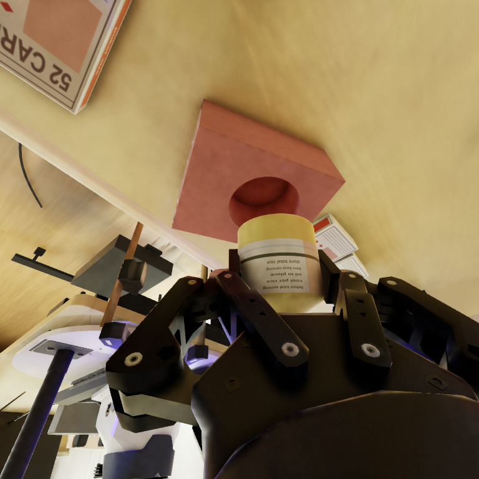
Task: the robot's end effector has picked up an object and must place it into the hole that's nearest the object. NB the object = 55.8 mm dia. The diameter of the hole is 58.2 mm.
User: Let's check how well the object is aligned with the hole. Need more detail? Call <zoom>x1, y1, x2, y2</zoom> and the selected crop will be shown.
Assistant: <zoom>140, 140, 360, 360</zoom>
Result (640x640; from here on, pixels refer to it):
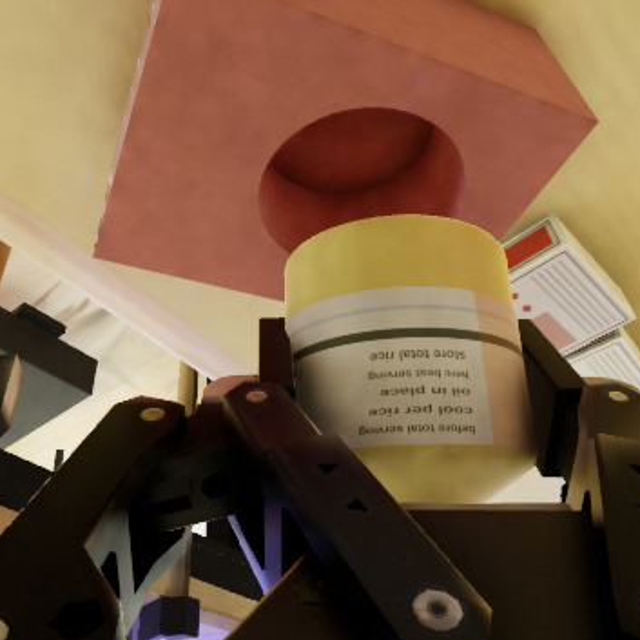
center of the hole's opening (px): (362, 198)
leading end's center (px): (392, 260)
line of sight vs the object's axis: 65°
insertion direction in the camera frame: [-0.06, -0.72, 0.69]
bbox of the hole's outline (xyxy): [258, 107, 465, 270]
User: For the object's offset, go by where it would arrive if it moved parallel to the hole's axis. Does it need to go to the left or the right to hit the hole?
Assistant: left
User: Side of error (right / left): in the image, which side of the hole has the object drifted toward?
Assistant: Right
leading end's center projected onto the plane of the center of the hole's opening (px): (377, 198)
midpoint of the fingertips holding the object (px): (391, 349)
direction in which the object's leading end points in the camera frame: [-0.01, -0.92, 0.39]
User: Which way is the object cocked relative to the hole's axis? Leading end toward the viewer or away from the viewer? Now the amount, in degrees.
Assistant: toward, 19°
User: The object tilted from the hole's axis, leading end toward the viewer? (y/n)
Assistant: yes
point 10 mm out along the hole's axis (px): (367, 221)
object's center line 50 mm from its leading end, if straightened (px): (432, 431)
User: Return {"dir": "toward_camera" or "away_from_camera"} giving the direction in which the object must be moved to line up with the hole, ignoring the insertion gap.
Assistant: {"dir": "toward_camera"}
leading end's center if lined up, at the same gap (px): (375, 261)
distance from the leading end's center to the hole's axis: 4 mm
